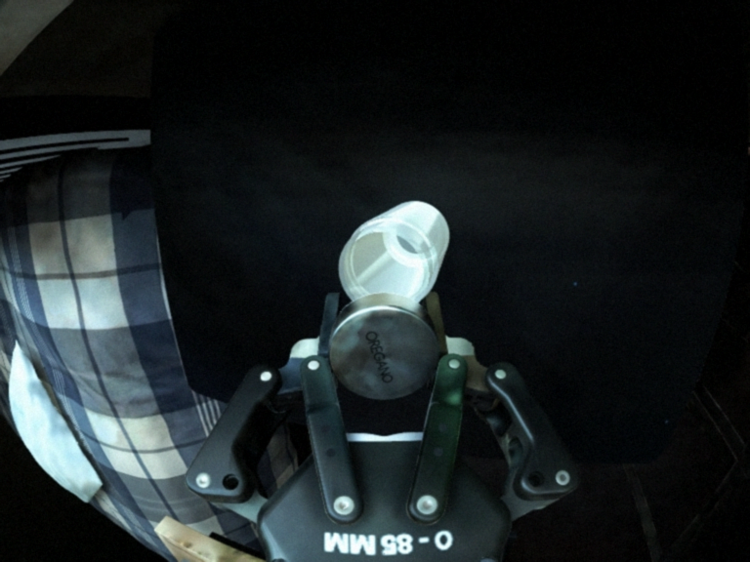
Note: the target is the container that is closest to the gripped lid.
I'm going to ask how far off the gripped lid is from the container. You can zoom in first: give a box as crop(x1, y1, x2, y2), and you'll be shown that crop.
crop(230, 190, 550, 510)
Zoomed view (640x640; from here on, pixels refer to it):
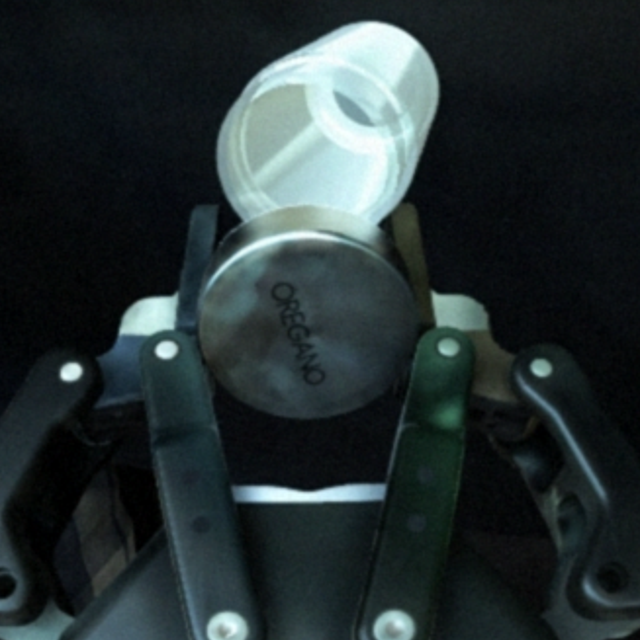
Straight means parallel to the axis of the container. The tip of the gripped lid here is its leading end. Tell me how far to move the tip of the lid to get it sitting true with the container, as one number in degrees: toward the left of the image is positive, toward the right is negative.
-15°
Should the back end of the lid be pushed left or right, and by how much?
Left, 15°
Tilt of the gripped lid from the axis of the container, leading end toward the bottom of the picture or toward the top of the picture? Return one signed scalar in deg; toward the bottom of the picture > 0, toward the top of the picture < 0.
-2
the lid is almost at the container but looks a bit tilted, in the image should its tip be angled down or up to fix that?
its tip should be angled down.
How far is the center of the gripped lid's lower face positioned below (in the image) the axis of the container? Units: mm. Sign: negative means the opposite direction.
27.3
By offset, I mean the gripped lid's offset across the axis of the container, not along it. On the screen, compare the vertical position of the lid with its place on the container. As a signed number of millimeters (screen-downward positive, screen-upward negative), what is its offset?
+27.3 mm
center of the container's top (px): [304, 165]
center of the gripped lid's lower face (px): [306, 299]
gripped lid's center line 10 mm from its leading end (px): [307, 325]
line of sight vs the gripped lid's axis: 31°
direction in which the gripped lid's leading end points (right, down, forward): [0.00, -0.37, 0.93]
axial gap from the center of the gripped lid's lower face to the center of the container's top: 6.1 mm
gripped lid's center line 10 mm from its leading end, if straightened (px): [294, 322]
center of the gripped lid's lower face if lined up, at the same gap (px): [296, 174]
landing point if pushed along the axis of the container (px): [313, 286]
